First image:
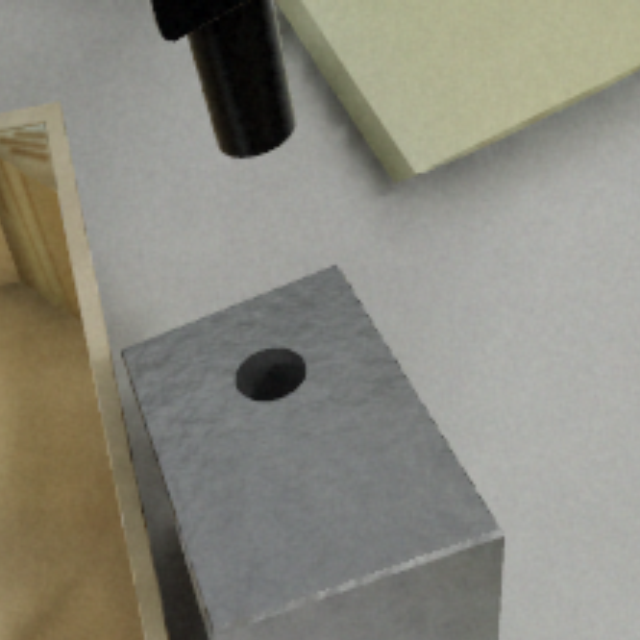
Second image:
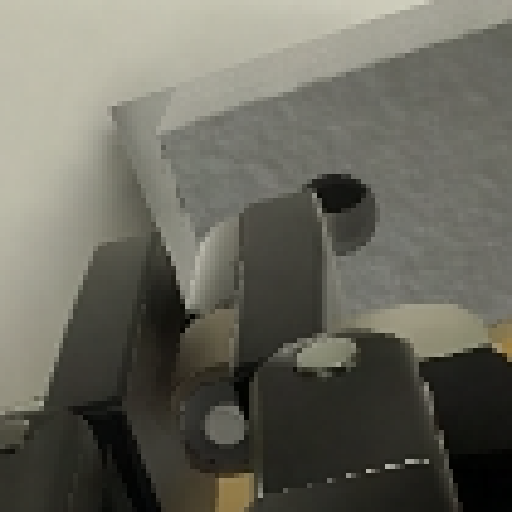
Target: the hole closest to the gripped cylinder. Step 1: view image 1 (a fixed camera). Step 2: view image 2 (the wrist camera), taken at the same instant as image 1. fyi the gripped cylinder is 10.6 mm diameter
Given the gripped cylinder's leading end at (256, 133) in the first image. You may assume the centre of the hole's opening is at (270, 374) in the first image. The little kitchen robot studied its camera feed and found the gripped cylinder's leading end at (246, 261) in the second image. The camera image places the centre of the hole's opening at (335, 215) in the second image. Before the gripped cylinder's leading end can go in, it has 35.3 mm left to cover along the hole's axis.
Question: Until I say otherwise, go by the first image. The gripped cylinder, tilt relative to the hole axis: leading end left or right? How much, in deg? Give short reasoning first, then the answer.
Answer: Leading end at (256, 133)
10 mm back along its center line: (239, 63)
If it were straight, that would be at (242, 62)
The difference has a component of 2.4 px left
At about 8.37 px/mm, that's 2.4 / 8.37 = 0.3 mm
Its rear end leans asin(0.3 / 10) = 2° that way, so its leading end points right
=> right, 2°
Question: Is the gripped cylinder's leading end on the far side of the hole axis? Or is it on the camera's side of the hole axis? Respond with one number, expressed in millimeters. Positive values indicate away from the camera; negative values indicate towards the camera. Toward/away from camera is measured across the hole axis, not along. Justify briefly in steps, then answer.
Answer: The first image: leading end at (256, 133), hole at (270, 374)
The second image: leading end at (246, 261), hole at (335, 215)
Let g be the gap along the axis, d the offset away from the first image's camera, and s the offset to the right in the first image
s ≈ 5.5 mm
In the first image it looks 31.1 mm out along the axis: 0.69 g + 0.72 d - 0.02 s = 31.1
In the second image it looks -9.9 mm across the axis (right is positive): -1.0 d - 0.09 s = -9.9
Solving: g = 35.4 mm, d = 9.4 mm
=> 9.4
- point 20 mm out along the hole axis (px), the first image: (246, 278)
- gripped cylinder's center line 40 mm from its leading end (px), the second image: (228, 406)
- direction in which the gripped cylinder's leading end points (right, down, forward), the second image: [0.02, -0.36, 0.93]
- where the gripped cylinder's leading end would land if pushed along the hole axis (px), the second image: (257, 185)
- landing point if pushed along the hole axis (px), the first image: (295, 324)
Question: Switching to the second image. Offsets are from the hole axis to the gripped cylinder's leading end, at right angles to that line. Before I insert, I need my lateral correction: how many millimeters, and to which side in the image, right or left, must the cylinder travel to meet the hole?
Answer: 10.2 mm, right
